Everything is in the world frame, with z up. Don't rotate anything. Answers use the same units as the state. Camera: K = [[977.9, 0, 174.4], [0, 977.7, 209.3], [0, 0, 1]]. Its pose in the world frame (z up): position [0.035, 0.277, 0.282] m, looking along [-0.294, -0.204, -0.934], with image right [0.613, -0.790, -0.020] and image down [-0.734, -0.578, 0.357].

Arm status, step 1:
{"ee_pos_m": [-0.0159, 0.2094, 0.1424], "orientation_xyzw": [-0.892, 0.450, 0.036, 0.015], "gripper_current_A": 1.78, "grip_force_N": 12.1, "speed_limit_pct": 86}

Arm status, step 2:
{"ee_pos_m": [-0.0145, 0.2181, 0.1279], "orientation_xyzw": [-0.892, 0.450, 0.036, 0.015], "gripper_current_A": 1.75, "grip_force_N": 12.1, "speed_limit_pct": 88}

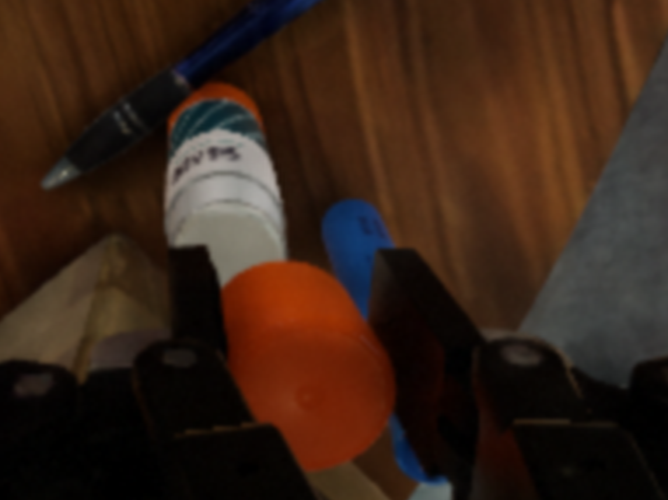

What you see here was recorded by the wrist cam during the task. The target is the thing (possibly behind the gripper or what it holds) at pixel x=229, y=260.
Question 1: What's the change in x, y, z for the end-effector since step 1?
[0.0014, 0.0087, -0.0145]
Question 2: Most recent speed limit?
88%
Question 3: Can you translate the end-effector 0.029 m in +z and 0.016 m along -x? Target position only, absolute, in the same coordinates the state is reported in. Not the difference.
[-0.0305, 0.2181, 0.1569]
